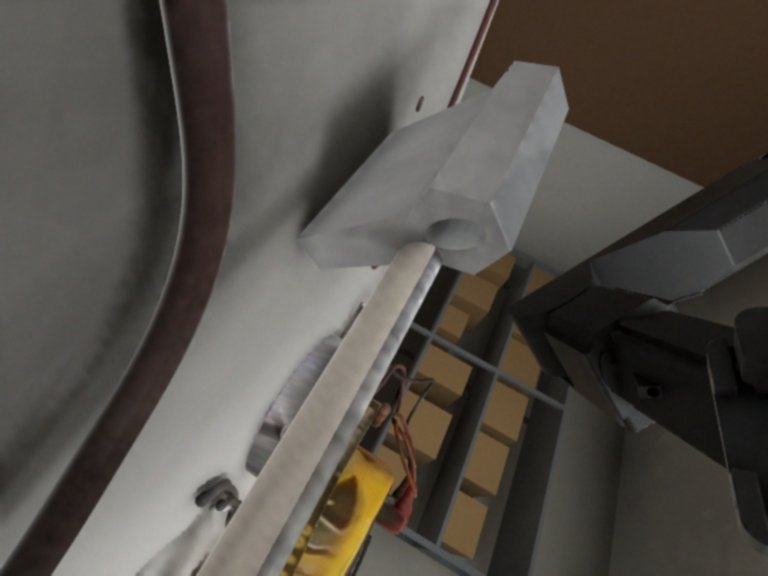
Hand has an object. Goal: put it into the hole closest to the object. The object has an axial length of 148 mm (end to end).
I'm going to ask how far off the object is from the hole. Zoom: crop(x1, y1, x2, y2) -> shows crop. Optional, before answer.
crop(270, 200, 530, 460)
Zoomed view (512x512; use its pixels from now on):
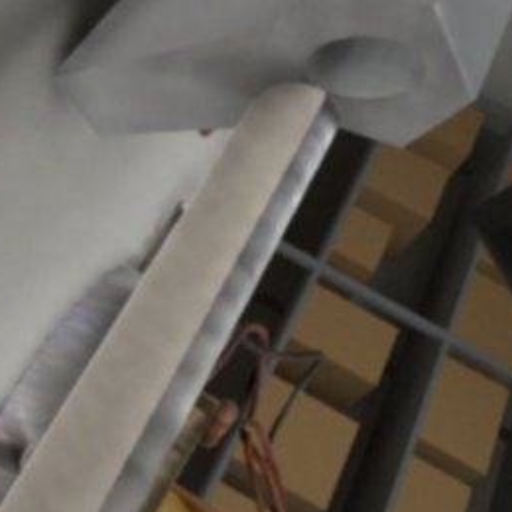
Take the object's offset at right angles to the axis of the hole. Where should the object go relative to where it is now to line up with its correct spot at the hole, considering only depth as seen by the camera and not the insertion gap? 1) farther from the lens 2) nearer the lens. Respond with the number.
2
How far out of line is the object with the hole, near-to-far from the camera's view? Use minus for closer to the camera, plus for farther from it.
+7.1 mm
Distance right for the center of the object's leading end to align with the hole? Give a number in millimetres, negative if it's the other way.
3.7
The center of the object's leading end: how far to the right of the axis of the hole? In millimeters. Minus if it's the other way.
-3.7
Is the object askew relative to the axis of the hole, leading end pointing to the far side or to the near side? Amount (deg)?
far side, 1 degree
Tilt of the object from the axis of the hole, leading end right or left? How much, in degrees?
left, 1 degree
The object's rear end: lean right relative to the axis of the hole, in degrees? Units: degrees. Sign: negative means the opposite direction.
1
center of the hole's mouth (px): [362, 68]
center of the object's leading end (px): [298, 99]
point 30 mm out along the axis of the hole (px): [207, 350]
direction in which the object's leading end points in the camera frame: [0.44, -0.72, 0.54]
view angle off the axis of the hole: 45 degrees
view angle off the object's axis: 49 degrees
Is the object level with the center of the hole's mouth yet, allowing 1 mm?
yes
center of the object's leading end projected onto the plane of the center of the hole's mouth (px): [301, 94]
